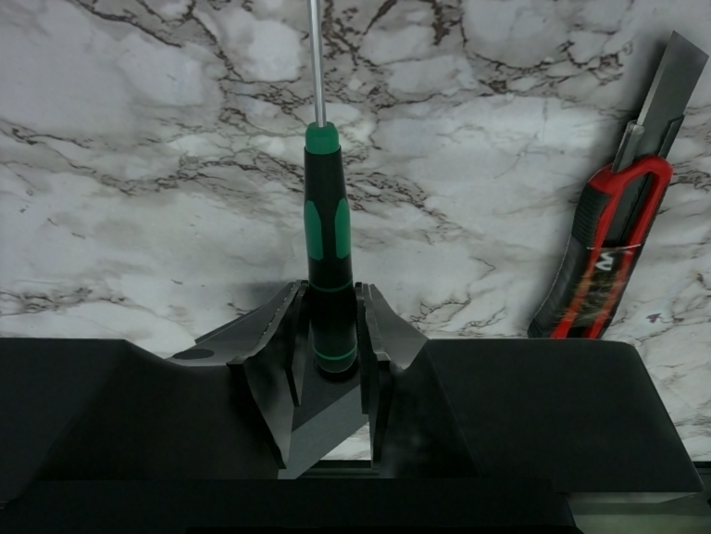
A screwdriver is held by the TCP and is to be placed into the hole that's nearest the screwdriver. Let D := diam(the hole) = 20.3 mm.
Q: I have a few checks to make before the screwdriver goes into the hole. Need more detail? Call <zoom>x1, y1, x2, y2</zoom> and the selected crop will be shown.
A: <zoom>250, 250, 430, 430</zoom>
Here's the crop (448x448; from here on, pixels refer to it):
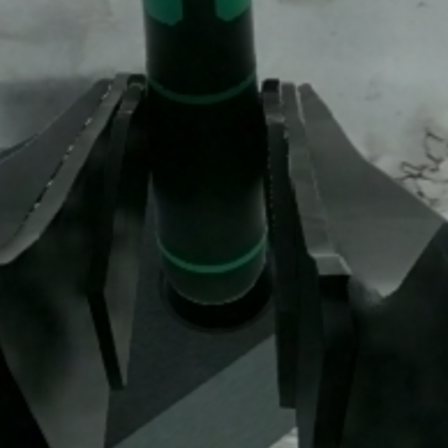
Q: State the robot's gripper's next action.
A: Shift the screwdriver 0.7 mm right and 2.0 mm farther from the camera. Then push it straight in.
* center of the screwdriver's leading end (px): (214, 268)
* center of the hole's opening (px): (219, 280)
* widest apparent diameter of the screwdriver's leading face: 94 px
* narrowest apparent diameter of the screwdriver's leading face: 77 px
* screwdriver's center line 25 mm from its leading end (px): (208, 173)
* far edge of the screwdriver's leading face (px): (211, 231)
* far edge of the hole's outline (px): (215, 236)
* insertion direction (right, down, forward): [0.01, 0.76, 0.65]
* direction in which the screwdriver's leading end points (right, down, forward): [0.01, 0.77, 0.64]
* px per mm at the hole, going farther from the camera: 4.5
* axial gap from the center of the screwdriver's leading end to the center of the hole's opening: 6.5 mm
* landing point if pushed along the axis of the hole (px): (215, 290)
